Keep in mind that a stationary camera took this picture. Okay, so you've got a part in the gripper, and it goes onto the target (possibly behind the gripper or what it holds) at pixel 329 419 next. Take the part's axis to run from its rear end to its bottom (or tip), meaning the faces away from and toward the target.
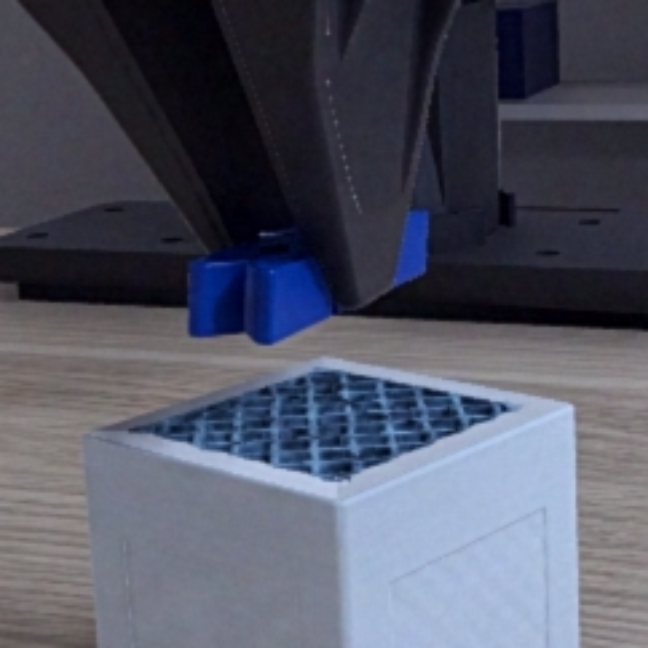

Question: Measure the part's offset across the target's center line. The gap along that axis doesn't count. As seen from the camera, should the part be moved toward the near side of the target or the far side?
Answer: near
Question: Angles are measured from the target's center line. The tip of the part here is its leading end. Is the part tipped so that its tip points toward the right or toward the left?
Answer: Its tip points toward the left.
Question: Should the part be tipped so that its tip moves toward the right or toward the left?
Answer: Its tip should move toward the right.
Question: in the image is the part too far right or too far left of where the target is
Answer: too far left
